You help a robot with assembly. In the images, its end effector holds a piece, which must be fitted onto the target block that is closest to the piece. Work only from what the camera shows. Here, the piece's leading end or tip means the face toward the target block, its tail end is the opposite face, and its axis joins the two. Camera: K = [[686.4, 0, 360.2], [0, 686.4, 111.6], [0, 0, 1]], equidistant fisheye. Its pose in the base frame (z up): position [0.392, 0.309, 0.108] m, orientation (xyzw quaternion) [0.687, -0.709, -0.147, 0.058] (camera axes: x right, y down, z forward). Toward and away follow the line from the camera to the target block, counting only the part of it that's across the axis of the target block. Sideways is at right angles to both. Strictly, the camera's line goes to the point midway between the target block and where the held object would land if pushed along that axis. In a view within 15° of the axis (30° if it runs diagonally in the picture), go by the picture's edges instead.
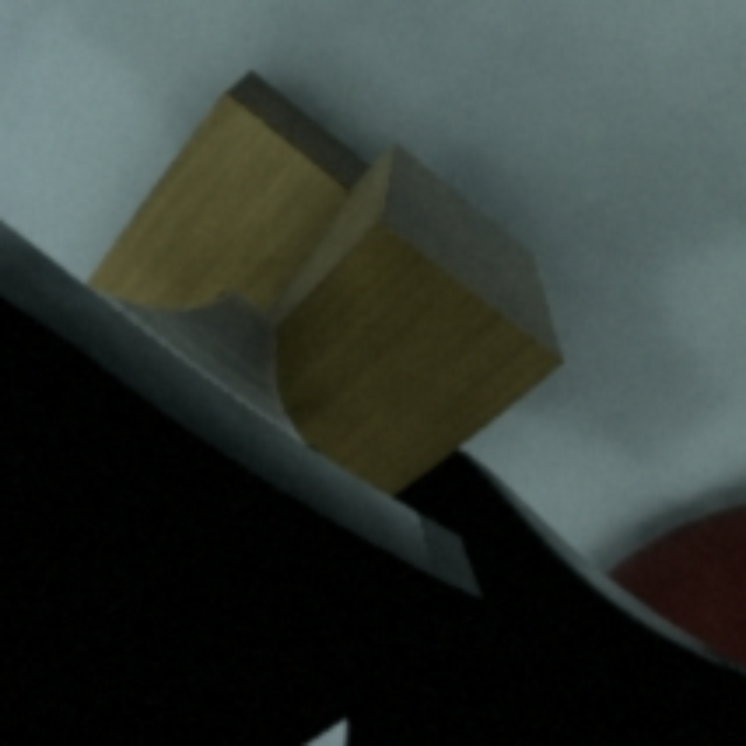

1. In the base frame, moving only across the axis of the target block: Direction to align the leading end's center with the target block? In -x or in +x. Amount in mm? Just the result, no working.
8.4 mm +x
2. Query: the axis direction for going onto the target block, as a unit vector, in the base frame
[0.00, 0.00, -1.00]
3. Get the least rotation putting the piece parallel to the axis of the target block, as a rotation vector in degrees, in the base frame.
[-1, -1, 0]
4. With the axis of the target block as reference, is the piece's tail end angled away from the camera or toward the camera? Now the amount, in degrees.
1° toward
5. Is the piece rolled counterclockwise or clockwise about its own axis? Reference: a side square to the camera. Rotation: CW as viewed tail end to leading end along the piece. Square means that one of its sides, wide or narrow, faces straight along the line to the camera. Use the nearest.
clockwise
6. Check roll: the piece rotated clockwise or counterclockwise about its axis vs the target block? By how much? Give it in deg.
0°
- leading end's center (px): [346, 323]
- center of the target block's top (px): [195, 270]
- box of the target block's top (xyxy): [60, 87, 372, 407]
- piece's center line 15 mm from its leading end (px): [334, 379]
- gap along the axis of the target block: 0.9 mm
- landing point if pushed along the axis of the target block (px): [347, 320]
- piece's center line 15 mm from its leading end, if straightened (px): [332, 380]
